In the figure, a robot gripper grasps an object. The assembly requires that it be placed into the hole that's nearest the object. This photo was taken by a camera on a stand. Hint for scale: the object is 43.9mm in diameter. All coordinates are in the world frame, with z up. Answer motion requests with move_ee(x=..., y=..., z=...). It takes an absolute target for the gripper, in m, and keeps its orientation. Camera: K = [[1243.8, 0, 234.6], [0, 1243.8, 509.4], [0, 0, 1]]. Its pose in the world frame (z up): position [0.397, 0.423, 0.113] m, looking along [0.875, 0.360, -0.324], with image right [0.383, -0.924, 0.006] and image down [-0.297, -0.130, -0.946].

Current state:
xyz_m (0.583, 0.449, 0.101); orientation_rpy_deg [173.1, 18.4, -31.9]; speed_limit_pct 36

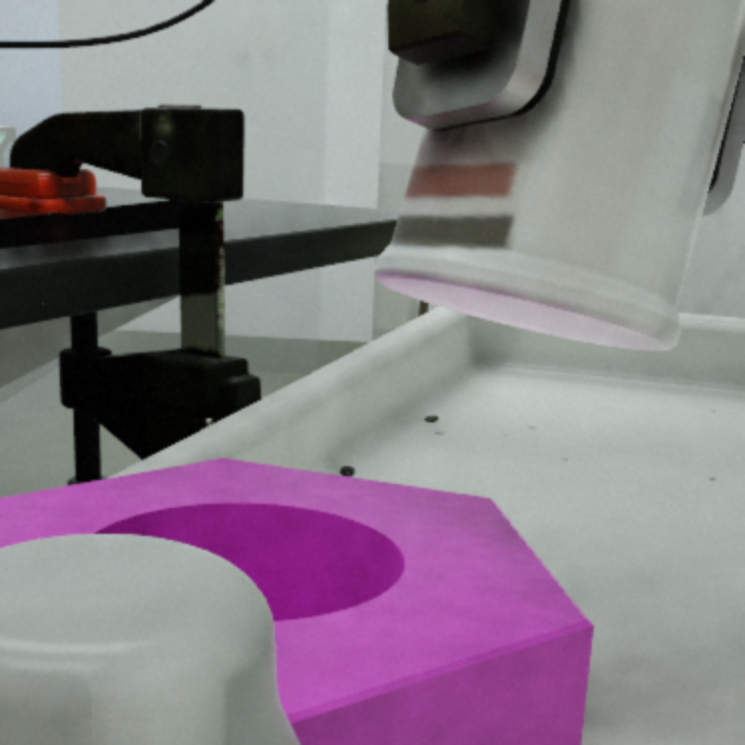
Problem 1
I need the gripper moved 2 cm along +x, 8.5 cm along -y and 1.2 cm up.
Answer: move_ee(x=0.603, y=0.364, z=0.113)

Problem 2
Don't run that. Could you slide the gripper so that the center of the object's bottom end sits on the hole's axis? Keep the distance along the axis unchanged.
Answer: move_ee(x=0.562, y=0.484, z=0.101)
